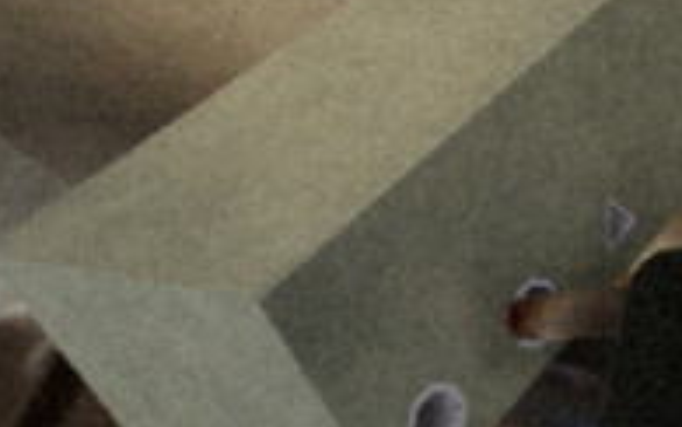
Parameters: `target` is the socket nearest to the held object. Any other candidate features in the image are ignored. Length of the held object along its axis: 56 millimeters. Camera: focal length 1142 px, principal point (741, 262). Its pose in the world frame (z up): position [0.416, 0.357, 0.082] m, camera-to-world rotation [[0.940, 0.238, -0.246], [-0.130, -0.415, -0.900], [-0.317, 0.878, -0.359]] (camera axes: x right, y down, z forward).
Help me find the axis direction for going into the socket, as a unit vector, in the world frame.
[-0.95, -0.32, 0.00]
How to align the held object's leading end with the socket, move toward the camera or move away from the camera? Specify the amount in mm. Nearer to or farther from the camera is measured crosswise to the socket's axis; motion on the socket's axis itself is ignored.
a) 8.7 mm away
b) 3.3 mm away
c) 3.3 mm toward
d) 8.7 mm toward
b
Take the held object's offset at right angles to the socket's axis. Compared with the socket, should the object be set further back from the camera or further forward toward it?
Further back
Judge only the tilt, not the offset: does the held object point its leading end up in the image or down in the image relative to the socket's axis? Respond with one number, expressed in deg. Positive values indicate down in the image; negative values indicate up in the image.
11
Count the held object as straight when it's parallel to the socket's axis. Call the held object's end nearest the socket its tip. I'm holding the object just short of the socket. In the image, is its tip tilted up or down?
Down
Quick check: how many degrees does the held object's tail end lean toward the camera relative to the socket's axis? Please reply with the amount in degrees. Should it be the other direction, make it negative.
-4
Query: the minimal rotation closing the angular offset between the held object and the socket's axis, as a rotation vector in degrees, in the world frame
[4, -11, -1]
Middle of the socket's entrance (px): (535, 313)
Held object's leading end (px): (522, 318)
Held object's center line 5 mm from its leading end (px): (565, 314)
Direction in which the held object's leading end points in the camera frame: [-0.89, 0.09, 0.45]
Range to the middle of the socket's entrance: 11.4 cm
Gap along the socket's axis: 1.4 mm
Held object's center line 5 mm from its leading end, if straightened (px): (562, 324)
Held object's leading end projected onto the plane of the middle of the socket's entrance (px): (511, 316)
